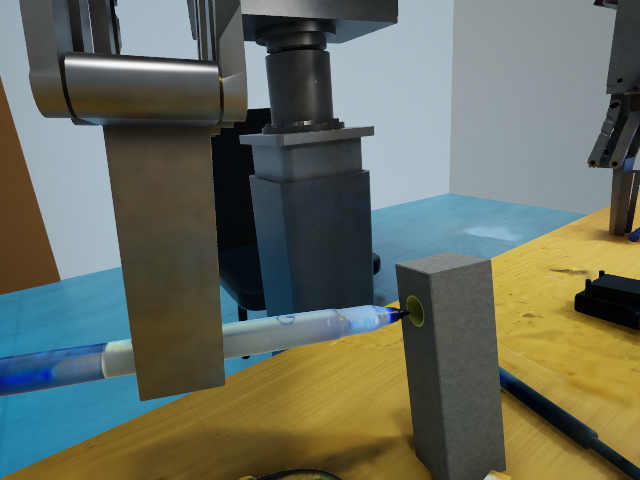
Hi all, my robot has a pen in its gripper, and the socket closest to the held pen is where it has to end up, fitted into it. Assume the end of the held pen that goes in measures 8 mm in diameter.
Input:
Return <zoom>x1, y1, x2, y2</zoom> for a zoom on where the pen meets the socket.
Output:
<zoom>340, 270, 450, 380</zoom>
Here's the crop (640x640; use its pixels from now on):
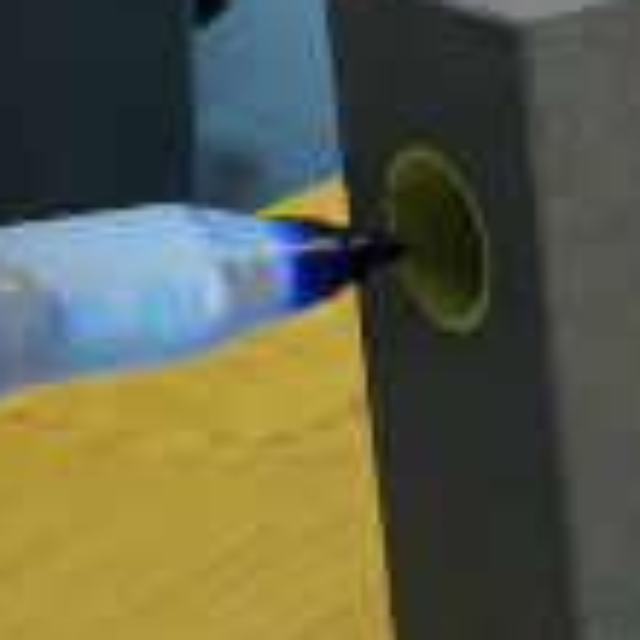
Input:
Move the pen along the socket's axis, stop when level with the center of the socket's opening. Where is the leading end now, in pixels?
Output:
(437, 237)
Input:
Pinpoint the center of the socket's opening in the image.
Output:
(436, 237)
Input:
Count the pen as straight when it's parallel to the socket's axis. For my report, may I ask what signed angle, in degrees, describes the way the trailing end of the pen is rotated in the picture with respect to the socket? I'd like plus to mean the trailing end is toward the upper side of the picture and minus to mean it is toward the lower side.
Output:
+5°
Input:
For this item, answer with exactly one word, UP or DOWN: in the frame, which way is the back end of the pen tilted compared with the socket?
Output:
UP
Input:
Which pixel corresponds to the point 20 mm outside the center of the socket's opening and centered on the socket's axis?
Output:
(139, 315)
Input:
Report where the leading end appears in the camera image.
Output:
(415, 243)
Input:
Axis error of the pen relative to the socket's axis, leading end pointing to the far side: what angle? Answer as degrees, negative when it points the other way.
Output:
2
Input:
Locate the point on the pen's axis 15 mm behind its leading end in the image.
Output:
(191, 279)
